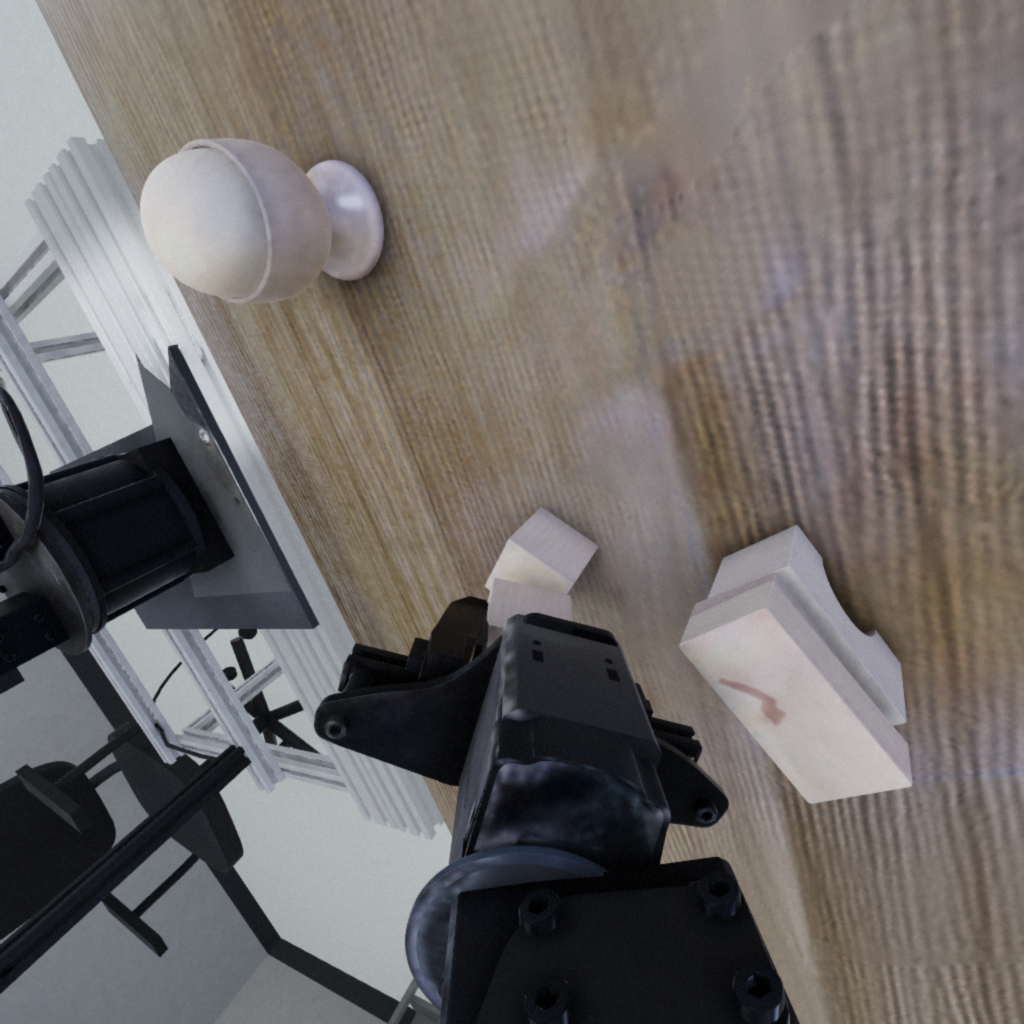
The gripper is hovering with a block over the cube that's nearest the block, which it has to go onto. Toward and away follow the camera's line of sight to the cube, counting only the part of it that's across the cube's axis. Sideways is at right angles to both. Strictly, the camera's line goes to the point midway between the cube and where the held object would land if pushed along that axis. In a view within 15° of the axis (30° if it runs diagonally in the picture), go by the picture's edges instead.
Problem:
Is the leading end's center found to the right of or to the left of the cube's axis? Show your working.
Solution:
Leading end at (523, 616), cube at (525, 585)
Gap along the axis ≈ 14.8 mm
Pushed straight on, it lands at (540, 595)
Its miss has a component of 17.8 px to the right
Scale that way ≈ 2.54 px/mm
Offset = 17.8 / 2.54 = 7.0 mm
Final answer: right
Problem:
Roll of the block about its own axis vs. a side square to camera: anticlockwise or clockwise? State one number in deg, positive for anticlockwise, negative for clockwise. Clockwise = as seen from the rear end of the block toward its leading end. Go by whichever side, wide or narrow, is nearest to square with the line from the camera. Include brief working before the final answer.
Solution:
Across its leading end, its midline runs from (485, 607) to (560, 625)
Square to the camera, that would run from (484, 613) to (561, 619)
So it's rolled about 11° clockwise
Final answer: -11
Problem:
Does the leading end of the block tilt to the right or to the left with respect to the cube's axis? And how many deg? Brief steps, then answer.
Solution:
Leading end at (523, 616)
10 mm back along its center line: (521, 633)
If it were straight, that would be at (510, 632)
The difference has a component of 9.5 px to the right
At about 2.81 px/mm, that's 9.5 / 2.81 = 3.4 mm
Its rear end leans asin(3.4 / 10) = 20° that way, so its leading end points to the left
Final answer: 20 deg left
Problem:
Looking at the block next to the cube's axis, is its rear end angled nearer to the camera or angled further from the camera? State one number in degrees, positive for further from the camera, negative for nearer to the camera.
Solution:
-16
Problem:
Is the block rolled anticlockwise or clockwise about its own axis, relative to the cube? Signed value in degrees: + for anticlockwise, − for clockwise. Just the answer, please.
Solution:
+11
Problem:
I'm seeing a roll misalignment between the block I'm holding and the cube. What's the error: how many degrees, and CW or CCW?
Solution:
11° CCW
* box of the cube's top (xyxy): [483, 538, 572, 629]
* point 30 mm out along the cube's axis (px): (487, 629)
